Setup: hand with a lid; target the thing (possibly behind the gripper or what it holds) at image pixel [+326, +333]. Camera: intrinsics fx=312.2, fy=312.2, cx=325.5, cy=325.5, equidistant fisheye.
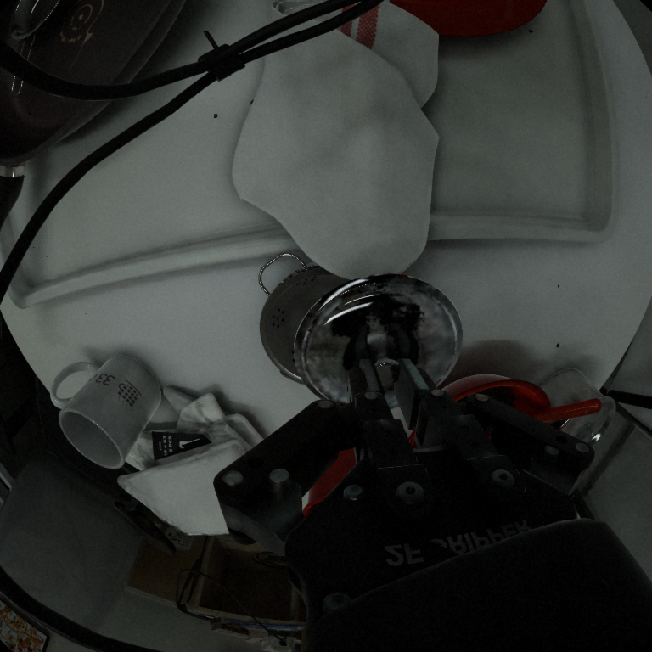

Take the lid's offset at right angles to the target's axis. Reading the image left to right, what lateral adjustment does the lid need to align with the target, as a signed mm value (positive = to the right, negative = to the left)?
-33.1 mm

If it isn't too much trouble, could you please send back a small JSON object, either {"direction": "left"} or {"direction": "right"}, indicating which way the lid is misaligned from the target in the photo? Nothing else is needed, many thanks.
{"direction": "right"}

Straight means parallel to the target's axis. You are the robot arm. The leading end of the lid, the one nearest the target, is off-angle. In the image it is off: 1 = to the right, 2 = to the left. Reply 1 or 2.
2

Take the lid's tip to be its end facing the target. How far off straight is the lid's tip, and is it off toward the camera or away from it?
6.4°, toward the camera

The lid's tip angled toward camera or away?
toward

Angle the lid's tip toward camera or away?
away

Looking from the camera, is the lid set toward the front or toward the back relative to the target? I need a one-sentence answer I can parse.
It is set toward the front.
